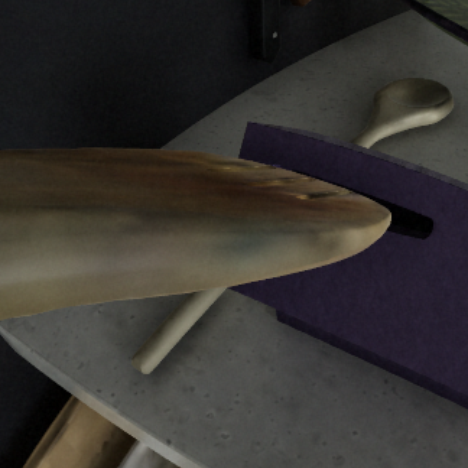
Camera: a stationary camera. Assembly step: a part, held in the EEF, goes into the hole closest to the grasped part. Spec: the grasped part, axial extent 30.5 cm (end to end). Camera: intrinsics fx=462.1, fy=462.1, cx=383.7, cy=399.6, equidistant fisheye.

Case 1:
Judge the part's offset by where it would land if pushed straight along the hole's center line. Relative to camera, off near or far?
Far
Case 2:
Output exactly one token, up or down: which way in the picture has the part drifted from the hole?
up
